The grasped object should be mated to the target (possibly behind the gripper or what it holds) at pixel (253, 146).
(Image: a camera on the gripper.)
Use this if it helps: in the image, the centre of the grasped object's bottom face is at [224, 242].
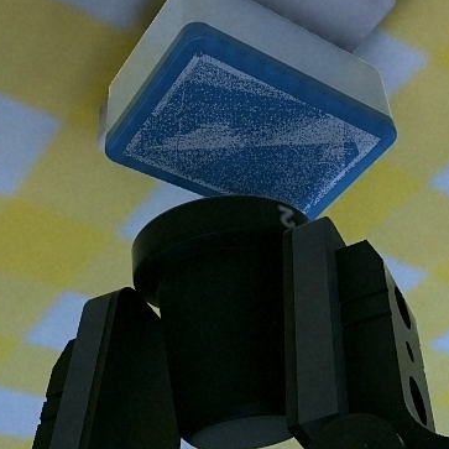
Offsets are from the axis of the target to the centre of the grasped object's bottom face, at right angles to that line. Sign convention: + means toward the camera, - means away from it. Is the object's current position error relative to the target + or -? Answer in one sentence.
The error is -.
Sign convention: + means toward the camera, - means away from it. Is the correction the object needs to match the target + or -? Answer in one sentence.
The correction is +.
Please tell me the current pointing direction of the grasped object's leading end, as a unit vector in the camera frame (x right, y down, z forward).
[-0.15, -0.85, 0.50]
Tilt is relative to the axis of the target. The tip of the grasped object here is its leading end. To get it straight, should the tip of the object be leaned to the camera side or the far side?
Lean it 10° to the far side.
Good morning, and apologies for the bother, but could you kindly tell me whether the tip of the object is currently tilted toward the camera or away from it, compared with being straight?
Toward
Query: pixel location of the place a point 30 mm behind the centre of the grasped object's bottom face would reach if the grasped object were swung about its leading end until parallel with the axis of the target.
[234, 401]
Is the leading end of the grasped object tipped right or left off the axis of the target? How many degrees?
Left, 3 degrees
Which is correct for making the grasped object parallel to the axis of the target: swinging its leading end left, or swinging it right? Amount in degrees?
Right, 3 degrees
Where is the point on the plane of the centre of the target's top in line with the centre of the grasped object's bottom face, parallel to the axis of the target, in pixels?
[220, 183]
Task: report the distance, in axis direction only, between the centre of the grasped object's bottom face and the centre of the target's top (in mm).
13.6 mm
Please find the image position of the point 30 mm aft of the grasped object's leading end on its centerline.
[245, 413]
